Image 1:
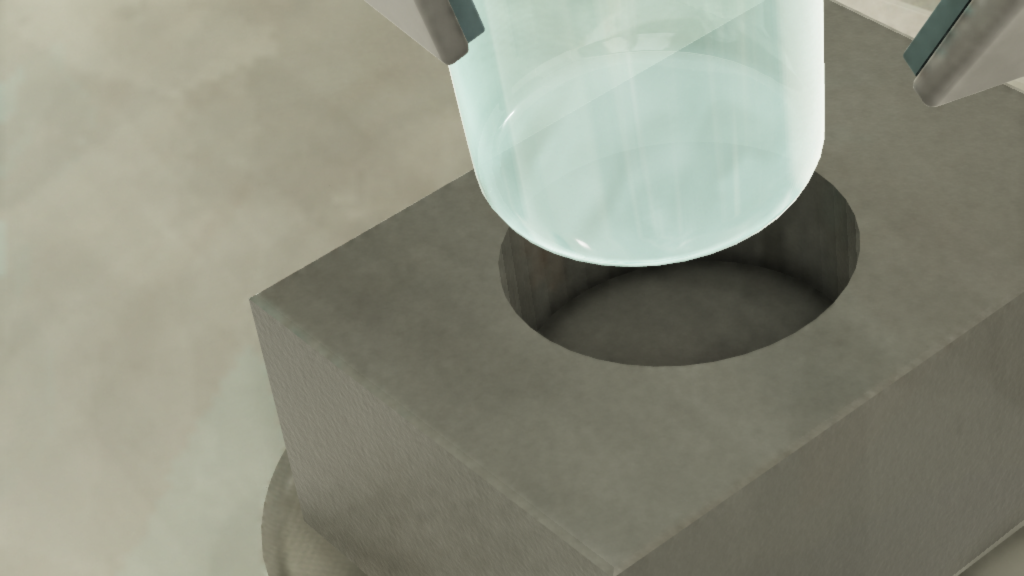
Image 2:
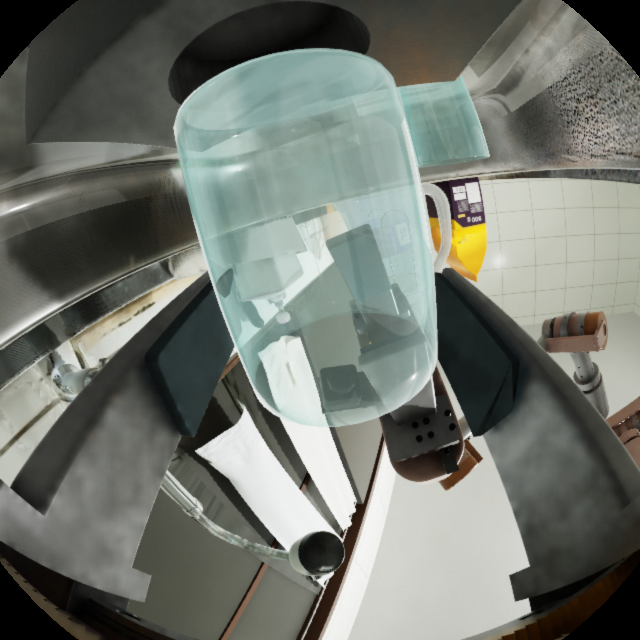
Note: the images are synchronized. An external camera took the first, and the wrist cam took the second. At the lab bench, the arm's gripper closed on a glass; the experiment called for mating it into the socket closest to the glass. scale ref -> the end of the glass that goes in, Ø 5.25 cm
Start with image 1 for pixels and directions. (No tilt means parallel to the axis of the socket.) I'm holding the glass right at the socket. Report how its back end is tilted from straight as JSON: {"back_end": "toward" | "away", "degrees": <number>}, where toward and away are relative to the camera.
{"back_end": "toward", "degrees": 5}
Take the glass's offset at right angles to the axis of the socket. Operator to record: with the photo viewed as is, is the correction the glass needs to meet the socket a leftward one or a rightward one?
Rightward
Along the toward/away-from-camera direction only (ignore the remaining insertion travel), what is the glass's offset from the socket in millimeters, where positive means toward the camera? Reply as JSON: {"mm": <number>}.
{"mm": -5.5}
